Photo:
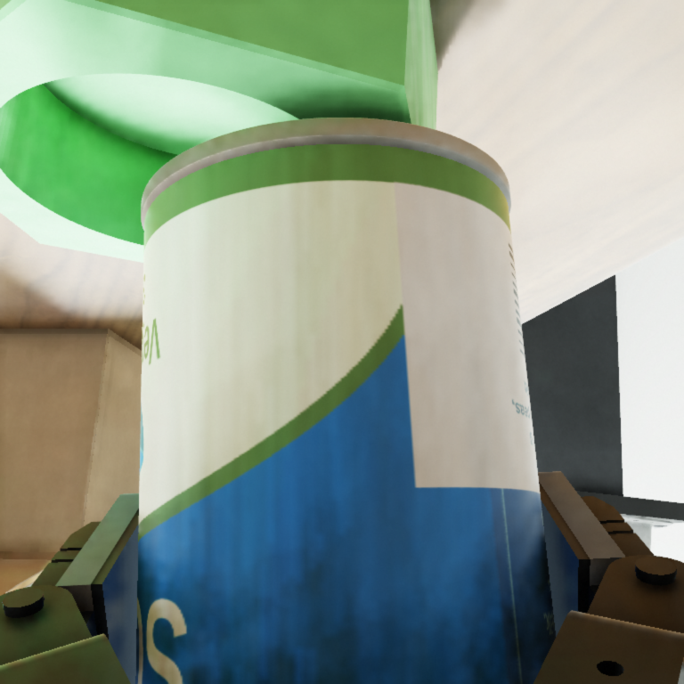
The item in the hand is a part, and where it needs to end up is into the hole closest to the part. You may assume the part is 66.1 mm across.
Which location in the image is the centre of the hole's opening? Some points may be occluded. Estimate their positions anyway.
[181, 183]
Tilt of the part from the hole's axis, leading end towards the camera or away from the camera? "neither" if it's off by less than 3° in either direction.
neither
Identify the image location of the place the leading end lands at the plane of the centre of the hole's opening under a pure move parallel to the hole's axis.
[328, 190]
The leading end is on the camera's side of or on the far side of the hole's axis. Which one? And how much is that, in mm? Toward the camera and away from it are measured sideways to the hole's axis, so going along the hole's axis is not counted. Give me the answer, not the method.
5.0 mm to the camera's side
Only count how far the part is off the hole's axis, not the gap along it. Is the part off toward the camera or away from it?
toward
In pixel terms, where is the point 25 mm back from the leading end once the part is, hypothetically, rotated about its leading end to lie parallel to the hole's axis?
[316, 342]
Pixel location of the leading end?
[326, 212]
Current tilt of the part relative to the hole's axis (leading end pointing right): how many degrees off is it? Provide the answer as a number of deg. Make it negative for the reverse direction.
-7
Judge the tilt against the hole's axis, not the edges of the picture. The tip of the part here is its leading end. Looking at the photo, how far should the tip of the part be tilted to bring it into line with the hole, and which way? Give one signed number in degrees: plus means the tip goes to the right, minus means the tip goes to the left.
7°
